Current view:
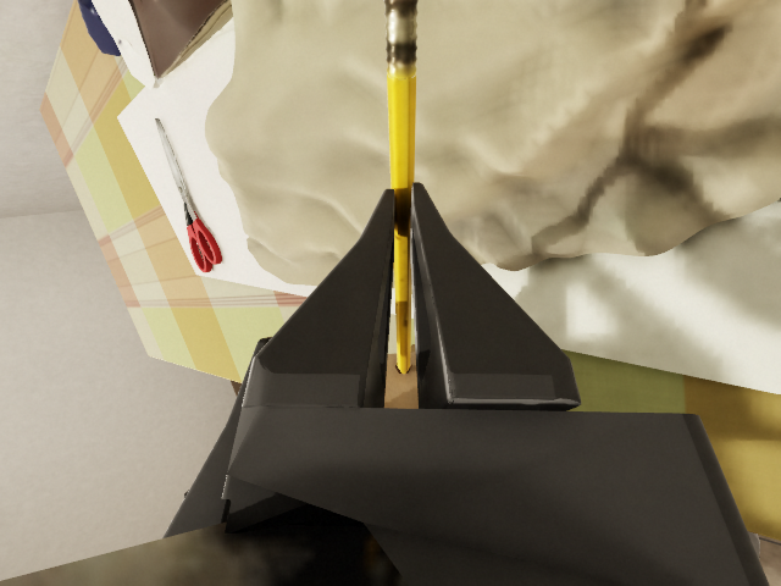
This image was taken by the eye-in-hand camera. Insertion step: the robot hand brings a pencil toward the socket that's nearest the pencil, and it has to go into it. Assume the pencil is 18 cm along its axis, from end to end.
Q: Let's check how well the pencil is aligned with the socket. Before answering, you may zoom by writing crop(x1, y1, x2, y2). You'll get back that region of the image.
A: crop(340, 330, 470, 460)
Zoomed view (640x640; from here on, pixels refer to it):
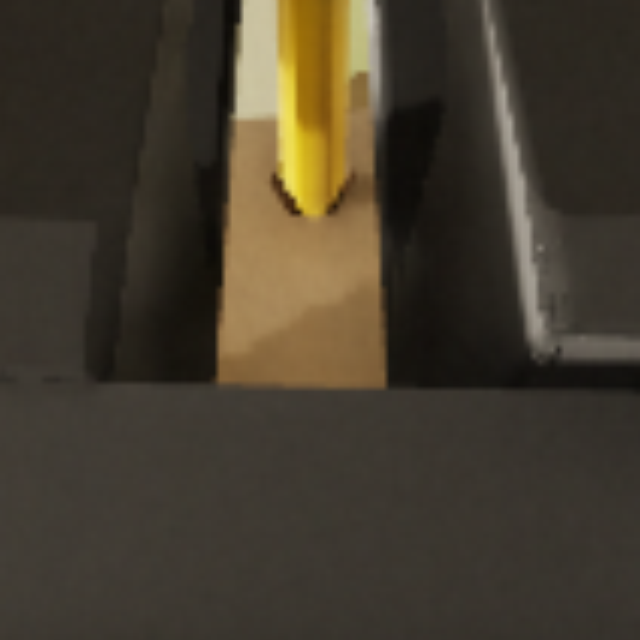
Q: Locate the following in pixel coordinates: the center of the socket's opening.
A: [312, 179]
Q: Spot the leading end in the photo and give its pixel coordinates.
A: [314, 207]
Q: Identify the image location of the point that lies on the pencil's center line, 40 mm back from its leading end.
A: [312, 32]
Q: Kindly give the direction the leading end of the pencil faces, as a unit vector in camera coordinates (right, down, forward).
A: [0.04, 0.66, 0.75]
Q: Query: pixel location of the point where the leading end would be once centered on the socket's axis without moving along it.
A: [311, 175]
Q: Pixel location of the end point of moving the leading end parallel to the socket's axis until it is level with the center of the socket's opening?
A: [314, 211]
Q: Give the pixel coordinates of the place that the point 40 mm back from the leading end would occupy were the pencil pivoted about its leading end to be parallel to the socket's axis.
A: [273, 32]
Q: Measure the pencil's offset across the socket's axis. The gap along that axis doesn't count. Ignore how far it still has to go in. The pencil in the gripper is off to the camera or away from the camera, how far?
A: To the camera, 4.6 mm.
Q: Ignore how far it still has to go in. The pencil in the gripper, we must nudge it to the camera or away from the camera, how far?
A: Away from the camera, 4.6 mm.
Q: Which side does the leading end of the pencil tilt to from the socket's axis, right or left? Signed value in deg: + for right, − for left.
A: -6
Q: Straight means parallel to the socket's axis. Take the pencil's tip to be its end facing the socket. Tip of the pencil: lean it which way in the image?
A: Right
